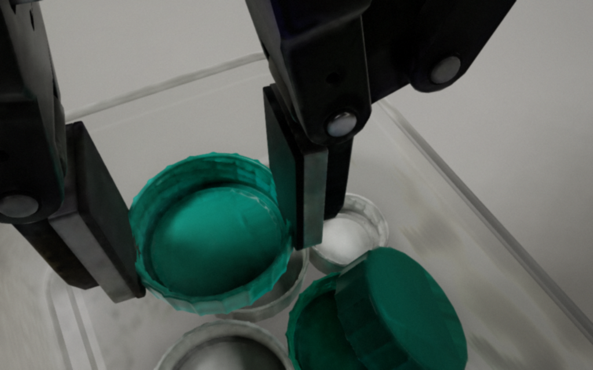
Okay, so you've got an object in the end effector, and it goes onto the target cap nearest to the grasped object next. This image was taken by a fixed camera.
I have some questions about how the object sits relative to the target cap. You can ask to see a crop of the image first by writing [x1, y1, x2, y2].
[30, 50, 350, 370]
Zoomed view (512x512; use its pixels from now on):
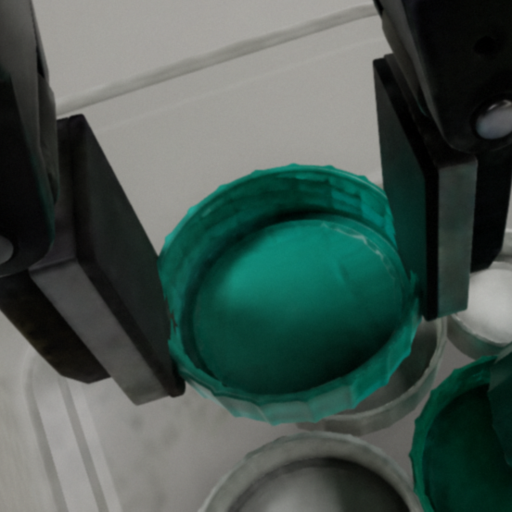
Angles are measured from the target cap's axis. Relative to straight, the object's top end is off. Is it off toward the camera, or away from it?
away
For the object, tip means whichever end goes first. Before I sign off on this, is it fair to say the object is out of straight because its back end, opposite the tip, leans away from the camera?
Yes
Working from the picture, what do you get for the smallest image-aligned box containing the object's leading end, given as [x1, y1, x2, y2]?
[175, 209, 421, 428]
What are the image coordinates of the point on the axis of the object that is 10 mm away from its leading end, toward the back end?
[290, 276]
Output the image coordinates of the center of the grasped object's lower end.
[299, 308]
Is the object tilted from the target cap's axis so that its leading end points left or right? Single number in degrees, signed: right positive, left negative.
3
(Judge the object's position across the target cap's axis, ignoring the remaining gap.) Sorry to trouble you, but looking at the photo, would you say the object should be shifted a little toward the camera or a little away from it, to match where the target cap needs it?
away
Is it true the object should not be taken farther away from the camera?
No
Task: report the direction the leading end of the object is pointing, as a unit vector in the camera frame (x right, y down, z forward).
[0.00, 0.58, 0.81]
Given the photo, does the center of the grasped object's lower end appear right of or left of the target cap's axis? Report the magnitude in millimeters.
Left, 8 mm
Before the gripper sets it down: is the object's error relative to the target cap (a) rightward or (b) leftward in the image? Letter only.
b
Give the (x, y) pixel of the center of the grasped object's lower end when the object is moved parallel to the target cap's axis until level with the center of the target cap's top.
[309, 359]
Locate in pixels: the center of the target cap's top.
[345, 319]
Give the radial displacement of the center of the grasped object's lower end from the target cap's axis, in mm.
10 mm
